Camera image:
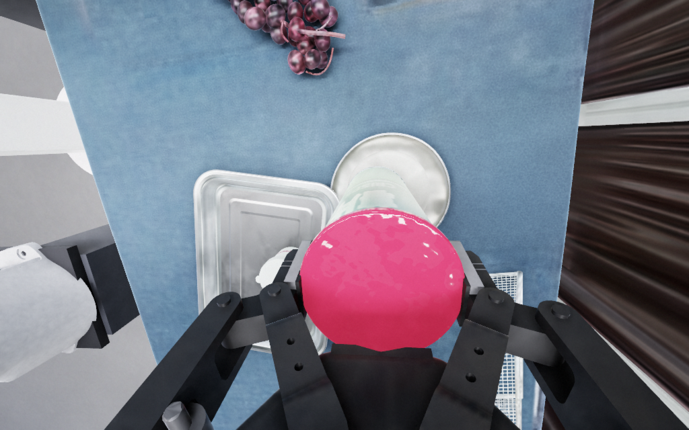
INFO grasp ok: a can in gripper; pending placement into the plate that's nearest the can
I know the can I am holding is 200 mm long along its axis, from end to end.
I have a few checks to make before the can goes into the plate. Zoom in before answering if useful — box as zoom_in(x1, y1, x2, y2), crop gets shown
zoom_in(230, 80, 500, 350)
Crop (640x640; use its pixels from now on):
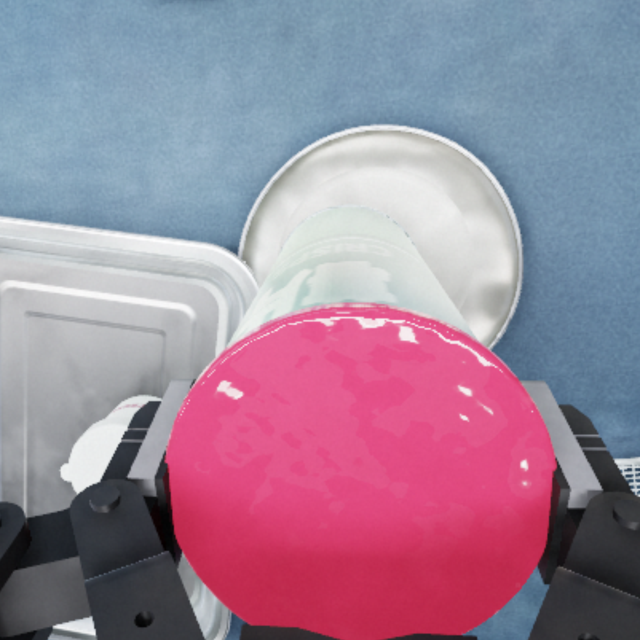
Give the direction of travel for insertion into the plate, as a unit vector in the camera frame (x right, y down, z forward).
[0.11, -0.26, 0.96]
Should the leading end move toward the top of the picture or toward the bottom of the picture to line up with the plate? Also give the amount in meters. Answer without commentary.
0.0007 m up
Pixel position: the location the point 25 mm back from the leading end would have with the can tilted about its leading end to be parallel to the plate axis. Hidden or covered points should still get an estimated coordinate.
(347, 288)
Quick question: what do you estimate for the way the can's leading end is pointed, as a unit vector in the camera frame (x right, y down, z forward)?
[0.11, -0.26, 0.96]
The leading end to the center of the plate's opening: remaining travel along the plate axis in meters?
Hard to tell when looking along the axis: about 0.0000 to 0.0160 m. A side view would help.
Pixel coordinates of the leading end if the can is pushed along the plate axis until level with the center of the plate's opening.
(347, 273)
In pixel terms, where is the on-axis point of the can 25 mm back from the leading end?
(348, 288)
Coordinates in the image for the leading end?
(347, 277)
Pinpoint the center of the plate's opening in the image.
(377, 272)
